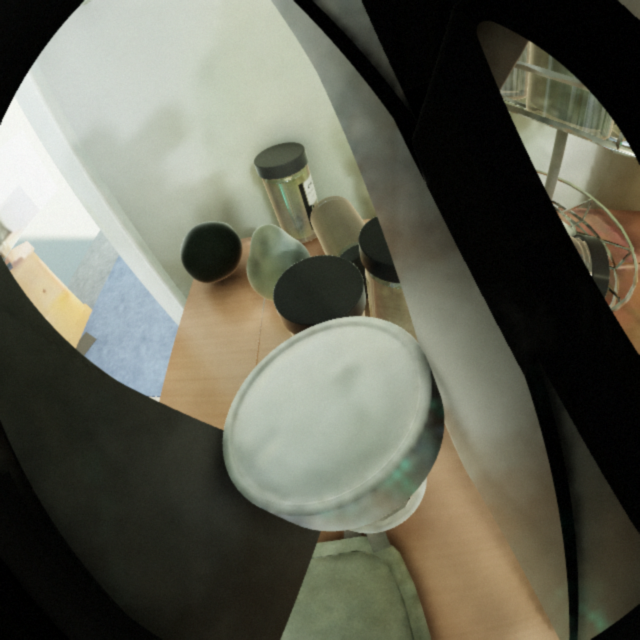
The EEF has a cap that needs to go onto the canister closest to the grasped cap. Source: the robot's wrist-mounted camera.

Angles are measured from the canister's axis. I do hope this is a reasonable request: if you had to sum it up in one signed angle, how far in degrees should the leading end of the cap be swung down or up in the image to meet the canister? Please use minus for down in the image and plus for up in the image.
+13°

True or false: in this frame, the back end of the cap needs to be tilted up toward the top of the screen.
False

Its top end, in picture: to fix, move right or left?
right

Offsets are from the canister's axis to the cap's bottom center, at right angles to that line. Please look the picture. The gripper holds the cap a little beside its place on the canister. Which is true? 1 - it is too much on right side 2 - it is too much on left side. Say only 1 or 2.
2

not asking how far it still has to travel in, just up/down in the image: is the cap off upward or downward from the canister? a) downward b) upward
b

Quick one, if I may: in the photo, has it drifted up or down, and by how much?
Up, 2.3 mm
